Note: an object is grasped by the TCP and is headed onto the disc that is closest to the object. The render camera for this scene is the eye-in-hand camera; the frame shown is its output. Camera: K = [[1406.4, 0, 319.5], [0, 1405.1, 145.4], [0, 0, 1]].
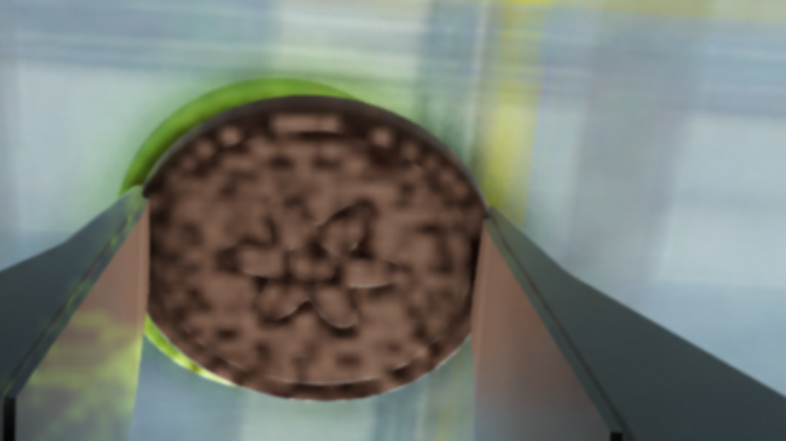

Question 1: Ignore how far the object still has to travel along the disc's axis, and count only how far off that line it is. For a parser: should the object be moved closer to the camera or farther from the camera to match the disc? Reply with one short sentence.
It should be moved farther from the camera.
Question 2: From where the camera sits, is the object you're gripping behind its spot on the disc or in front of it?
In front
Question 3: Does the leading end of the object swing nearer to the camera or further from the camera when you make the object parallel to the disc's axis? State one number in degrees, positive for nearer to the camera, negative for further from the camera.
0
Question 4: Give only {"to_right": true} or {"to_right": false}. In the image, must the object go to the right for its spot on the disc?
{"to_right": false}
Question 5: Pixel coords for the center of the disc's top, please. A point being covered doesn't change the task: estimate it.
[275, 253]
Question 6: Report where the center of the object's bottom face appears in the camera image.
[313, 242]
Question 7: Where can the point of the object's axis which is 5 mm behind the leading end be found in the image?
[311, 261]
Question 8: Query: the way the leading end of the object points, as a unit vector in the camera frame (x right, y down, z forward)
[0.03, -0.45, 0.89]
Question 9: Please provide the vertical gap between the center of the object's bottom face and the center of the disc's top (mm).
1.5 mm
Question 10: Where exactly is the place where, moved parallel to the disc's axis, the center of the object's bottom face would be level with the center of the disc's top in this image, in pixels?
[313, 236]
